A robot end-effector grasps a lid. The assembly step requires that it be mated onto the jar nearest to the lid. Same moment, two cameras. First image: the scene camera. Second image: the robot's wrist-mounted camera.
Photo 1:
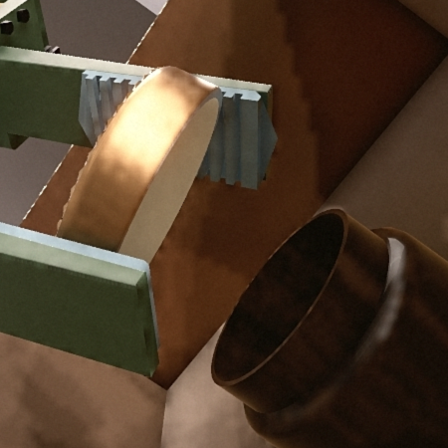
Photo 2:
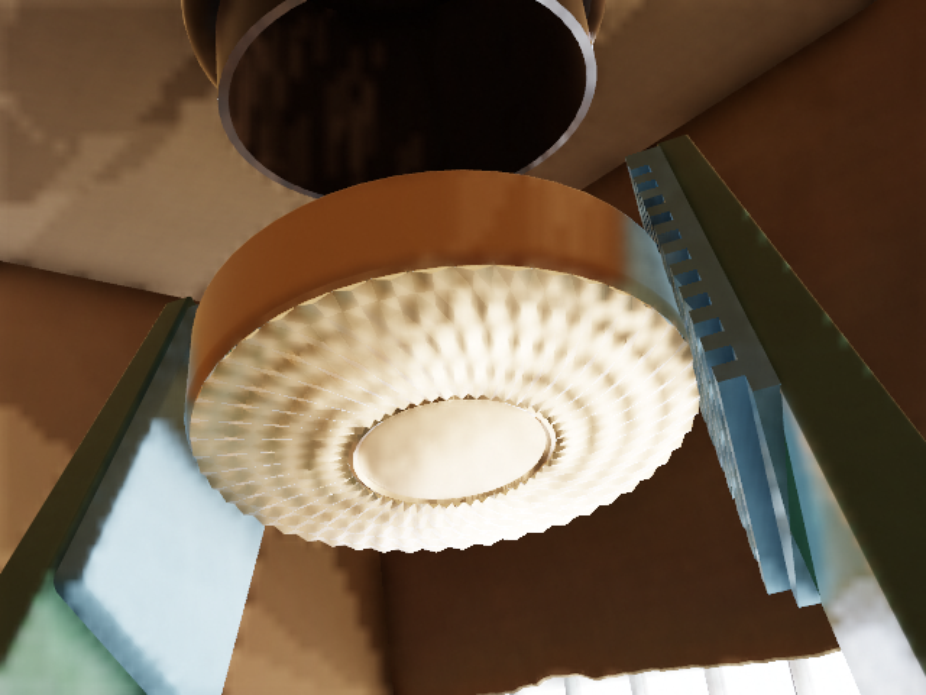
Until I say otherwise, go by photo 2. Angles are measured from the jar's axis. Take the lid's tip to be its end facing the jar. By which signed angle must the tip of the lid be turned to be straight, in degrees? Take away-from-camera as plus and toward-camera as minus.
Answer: -16°

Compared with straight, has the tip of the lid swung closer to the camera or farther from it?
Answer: farther

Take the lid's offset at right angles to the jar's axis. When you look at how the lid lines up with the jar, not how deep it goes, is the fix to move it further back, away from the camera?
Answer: No
